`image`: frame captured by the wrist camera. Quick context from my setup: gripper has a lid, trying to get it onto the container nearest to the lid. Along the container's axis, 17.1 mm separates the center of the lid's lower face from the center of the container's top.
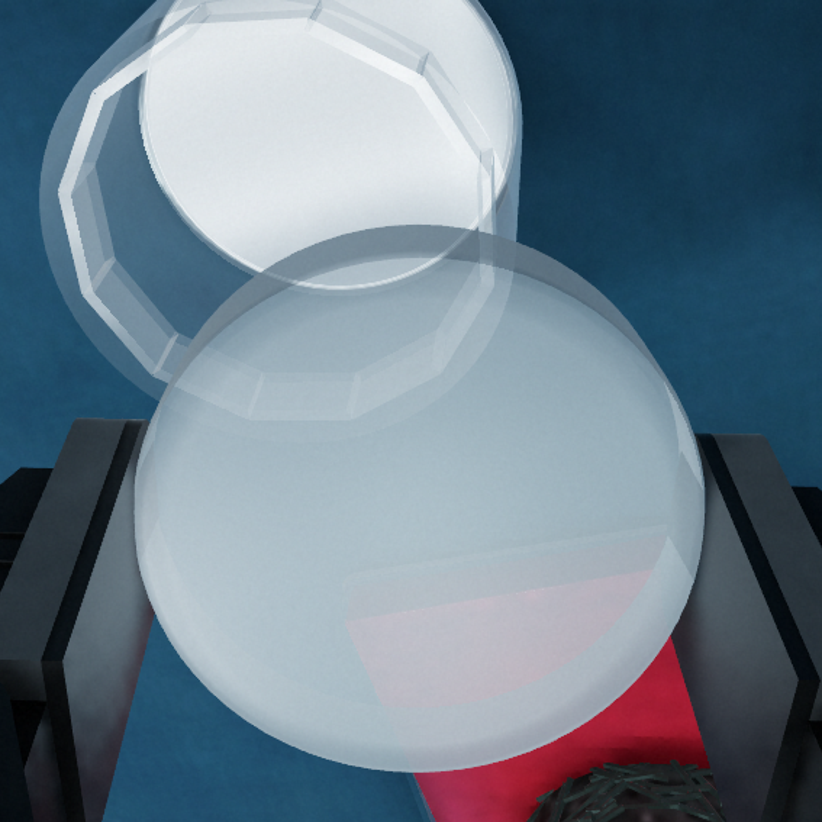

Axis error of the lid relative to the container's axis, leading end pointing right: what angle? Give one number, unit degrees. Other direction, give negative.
-3
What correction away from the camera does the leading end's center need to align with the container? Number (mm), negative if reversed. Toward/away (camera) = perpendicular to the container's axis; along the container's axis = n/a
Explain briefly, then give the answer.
Leading end at [414, 484], container at [276, 240]
Gap along the axis ≈ 17.1 mm
Pushed straight on, it lands at [428, 396]
Its miss has a component of 109.2 px farther from the camera
Scale that way ≈ 7.84 px/mm
Offset = 109.2 / 7.84 = 13.9 mm
Answer: -13.9
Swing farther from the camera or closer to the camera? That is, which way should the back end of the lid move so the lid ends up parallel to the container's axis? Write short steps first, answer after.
Leading end at [414, 484]
10 mm back along its center line: [417, 527]
If it were straight, that would be at [405, 546]
The difference has a component of 19.6 px closer to the camera
At about 8.18 px/mm, that's 19.6 / 8.18 = 2.4 mm
Its back end leans asin(2.4 / 10) = 14° that way, so its leading end points farther from the camera
Answer: farther
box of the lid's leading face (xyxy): [152, 225, 678, 707]
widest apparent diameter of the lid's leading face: 526 px
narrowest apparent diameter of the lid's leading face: 480 px
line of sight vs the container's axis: 28 deg
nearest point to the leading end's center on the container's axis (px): [243, 316]
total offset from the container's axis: 25.0 mm
